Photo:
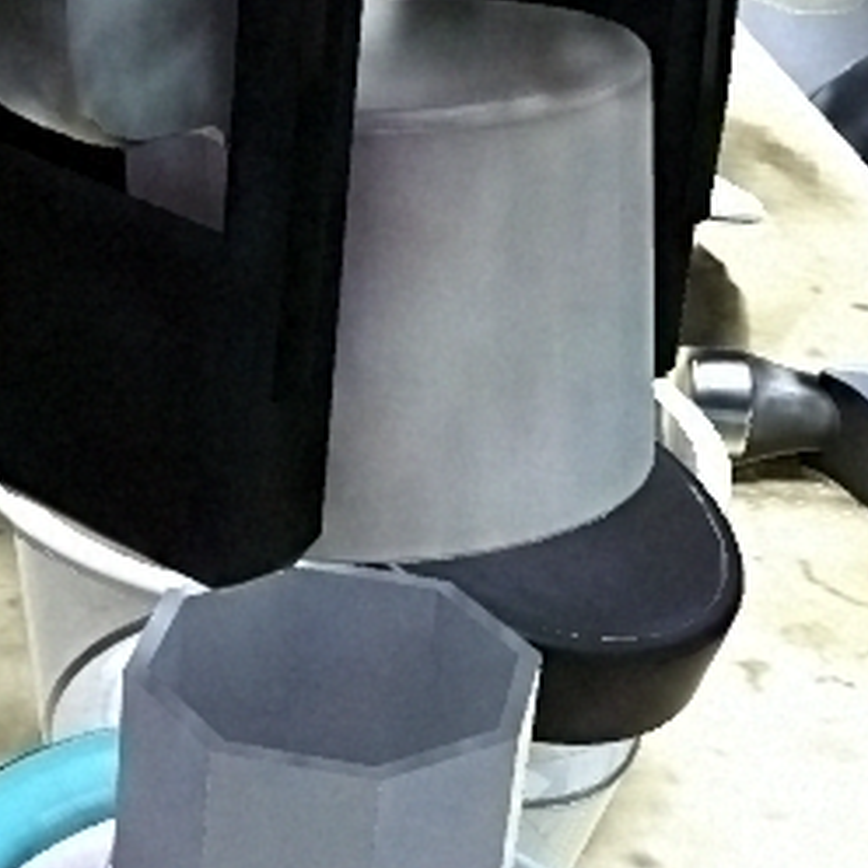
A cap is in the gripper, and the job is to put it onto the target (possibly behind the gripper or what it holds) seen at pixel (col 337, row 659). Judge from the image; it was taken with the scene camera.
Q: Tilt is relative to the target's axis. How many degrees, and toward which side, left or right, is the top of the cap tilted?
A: 8 degrees, left

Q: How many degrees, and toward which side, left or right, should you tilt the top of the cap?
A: 8 degrees, right

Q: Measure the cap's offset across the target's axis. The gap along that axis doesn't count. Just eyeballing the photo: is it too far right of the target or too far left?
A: It's too far right.

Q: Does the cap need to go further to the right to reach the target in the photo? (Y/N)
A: N

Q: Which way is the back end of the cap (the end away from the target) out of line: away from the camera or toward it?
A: Away from the camera

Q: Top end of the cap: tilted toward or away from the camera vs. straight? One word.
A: away

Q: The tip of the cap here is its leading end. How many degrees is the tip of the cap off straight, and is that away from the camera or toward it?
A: 6°, toward the camera

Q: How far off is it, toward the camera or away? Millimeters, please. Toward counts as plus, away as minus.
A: +1 mm

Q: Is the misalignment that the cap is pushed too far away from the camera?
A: No
